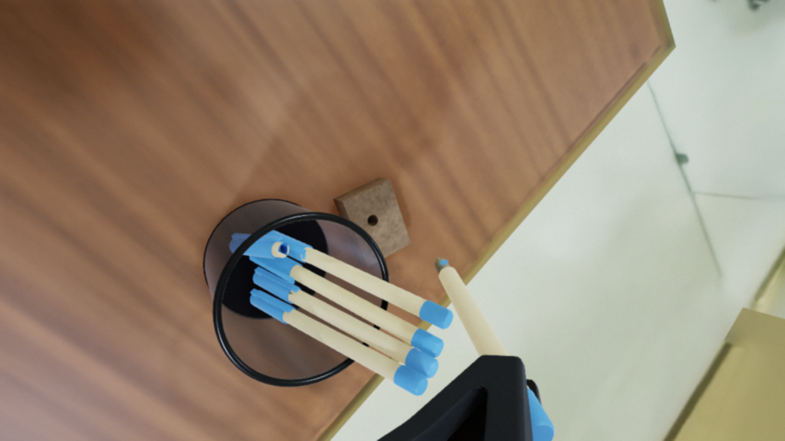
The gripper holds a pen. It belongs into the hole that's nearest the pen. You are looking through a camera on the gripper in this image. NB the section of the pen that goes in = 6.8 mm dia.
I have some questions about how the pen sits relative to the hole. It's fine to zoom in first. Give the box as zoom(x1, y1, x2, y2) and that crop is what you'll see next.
zoom(300, 150, 490, 340)
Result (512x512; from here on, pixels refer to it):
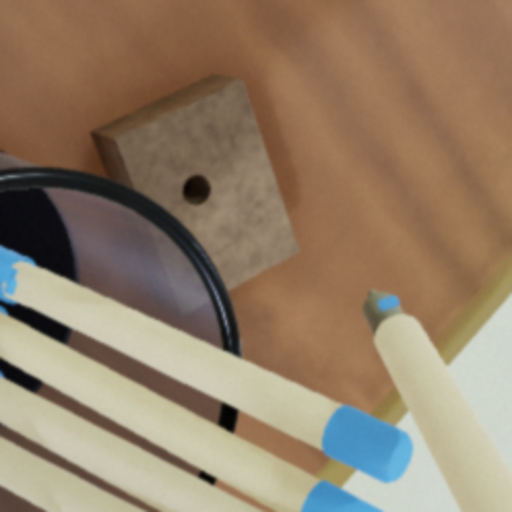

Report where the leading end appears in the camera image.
[371, 292]

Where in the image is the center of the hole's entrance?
[196, 190]

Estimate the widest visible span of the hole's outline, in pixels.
31

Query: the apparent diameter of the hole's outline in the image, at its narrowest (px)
27

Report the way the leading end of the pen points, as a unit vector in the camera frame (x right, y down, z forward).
[-0.13, -0.32, 0.94]

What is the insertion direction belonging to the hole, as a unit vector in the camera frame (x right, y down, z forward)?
[-0.48, -0.15, 0.87]

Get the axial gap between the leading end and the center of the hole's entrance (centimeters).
9.12

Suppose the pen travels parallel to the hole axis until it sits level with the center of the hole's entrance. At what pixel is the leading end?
[175, 212]

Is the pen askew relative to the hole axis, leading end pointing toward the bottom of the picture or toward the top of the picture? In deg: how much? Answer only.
17° up

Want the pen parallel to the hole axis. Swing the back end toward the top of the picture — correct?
Yes

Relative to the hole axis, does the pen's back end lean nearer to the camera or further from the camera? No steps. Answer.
Nearer

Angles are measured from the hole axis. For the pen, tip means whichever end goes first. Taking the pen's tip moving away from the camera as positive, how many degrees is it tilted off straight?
16°

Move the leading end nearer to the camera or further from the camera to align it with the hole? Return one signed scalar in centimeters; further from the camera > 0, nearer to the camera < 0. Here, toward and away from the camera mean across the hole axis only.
+0.37

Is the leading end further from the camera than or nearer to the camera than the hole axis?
Nearer
